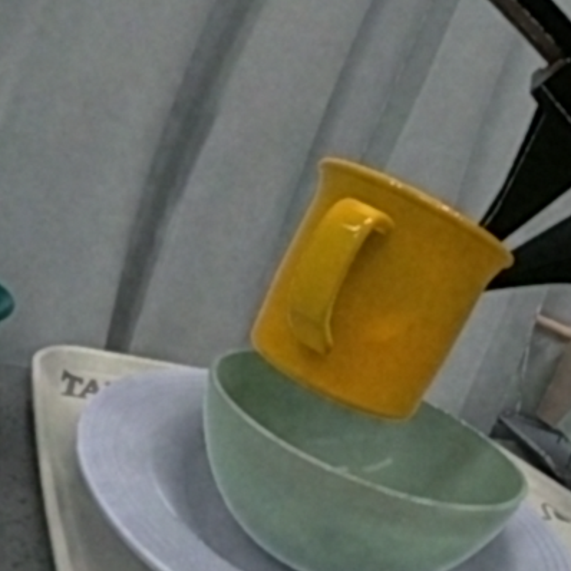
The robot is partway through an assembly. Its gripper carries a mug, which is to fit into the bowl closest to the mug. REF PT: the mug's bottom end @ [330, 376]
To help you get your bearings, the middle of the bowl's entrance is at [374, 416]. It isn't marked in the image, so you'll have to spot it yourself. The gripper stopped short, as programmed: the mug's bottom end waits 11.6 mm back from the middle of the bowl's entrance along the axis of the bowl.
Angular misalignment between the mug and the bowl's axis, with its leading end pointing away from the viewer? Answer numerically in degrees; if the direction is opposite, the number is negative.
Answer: -1
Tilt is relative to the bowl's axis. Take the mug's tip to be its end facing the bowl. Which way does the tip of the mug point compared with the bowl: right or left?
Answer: Left
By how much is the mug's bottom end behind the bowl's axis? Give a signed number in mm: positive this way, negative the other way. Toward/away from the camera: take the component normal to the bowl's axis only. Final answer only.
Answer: -11.1
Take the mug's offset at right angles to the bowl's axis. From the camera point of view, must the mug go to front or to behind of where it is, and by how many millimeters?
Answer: To behind, 11.1 mm
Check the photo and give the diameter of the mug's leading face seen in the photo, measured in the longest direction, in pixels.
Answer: 179
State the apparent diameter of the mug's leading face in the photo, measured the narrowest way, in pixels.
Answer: 39
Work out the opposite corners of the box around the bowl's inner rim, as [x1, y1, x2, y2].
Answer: [216, 351, 522, 505]
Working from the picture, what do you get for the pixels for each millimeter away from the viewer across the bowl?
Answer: 0.7
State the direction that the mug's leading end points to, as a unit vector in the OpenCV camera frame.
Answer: [-0.46, 0.87, 0.18]
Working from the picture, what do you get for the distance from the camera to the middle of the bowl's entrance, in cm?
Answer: 21.9 cm
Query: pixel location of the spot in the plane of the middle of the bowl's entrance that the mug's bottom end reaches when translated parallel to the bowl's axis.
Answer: [320, 403]
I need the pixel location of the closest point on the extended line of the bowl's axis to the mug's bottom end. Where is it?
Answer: [384, 390]
